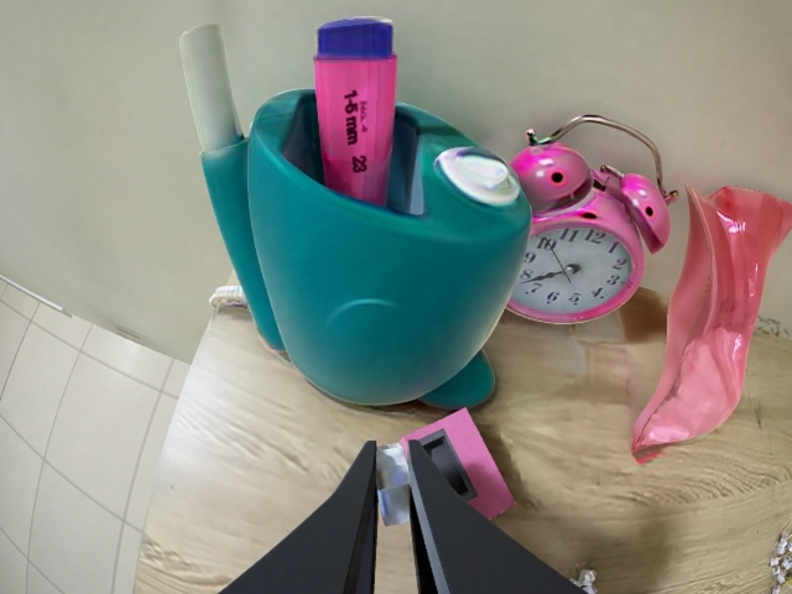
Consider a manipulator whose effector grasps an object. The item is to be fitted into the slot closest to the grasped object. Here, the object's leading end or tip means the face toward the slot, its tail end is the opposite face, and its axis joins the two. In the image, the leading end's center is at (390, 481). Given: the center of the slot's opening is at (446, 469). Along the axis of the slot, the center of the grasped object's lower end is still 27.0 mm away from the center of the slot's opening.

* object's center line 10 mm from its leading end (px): (395, 491)
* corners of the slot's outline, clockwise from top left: (420, 446), (444, 435), (472, 491), (448, 503)
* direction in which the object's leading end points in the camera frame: [-0.16, 0.22, 0.96]
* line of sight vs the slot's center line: 12°
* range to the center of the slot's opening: 14.7 cm
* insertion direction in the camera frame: [-0.07, 0.49, 0.87]
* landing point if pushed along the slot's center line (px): (386, 480)
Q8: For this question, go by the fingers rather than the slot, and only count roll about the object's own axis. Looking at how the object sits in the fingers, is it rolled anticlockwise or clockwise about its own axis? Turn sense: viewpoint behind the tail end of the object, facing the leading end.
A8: anticlockwise
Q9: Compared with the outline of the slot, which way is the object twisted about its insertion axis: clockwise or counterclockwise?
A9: It's twisted clockwise.
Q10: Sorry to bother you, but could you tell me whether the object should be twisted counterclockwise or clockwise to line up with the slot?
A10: Counterclockwise
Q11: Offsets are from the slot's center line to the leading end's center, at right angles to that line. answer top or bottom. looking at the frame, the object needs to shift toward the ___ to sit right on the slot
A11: top
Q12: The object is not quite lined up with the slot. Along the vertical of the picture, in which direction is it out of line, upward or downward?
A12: Downward
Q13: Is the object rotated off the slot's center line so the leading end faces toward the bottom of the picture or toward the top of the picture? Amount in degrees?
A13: up, 17°
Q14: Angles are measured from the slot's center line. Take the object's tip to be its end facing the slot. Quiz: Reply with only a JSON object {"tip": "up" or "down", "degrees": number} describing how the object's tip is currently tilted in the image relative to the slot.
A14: {"tip": "up", "degrees": 17}
